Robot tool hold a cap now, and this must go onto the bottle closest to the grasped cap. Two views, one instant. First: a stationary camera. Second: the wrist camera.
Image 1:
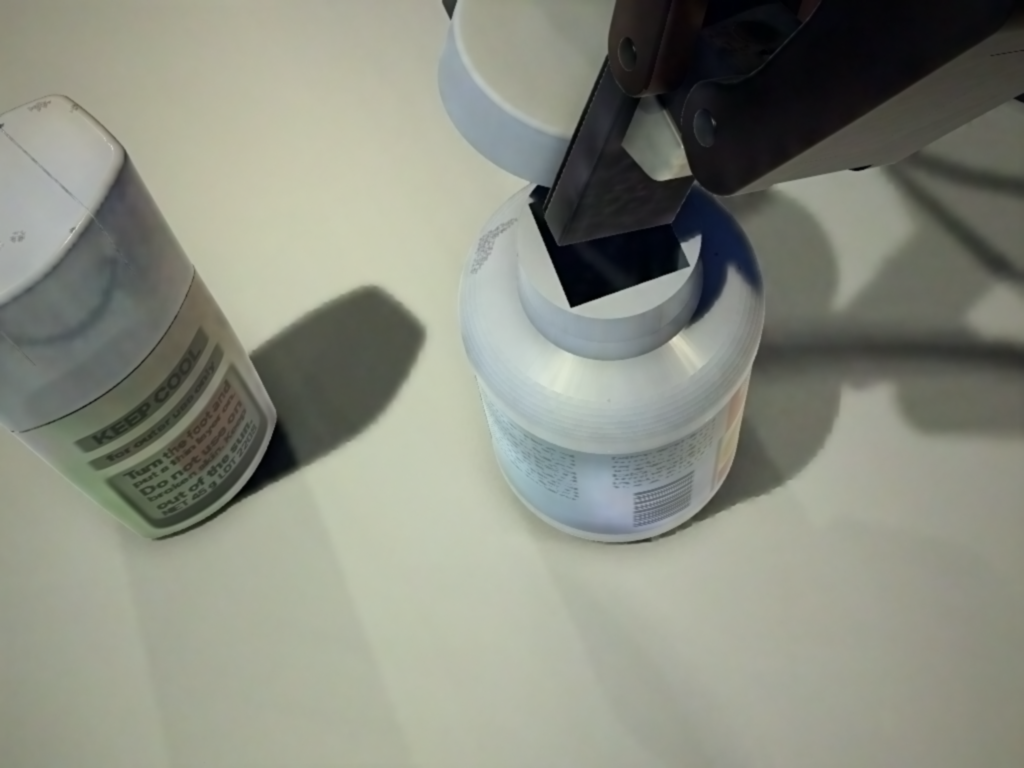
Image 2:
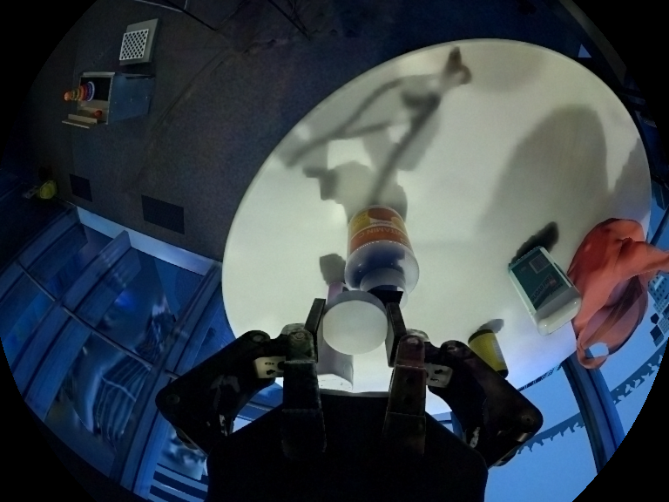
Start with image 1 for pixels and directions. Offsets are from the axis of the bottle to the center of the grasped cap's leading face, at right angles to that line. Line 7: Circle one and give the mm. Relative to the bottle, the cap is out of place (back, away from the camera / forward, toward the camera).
Back, away from the camera, 18.3 mm
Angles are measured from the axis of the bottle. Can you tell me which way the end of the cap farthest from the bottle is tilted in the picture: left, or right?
Right
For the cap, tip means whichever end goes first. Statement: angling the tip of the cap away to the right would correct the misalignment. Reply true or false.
true
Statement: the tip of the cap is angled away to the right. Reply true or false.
false
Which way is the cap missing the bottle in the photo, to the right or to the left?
It's missing it to the left.
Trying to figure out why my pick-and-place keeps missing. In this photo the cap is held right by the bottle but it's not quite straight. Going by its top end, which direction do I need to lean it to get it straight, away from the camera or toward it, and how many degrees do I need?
Toward the camera, 8°
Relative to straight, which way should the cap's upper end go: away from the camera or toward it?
Its upper end should go toward the camera.
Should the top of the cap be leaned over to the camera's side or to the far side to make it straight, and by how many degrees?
To the camera's side, 8 degrees.
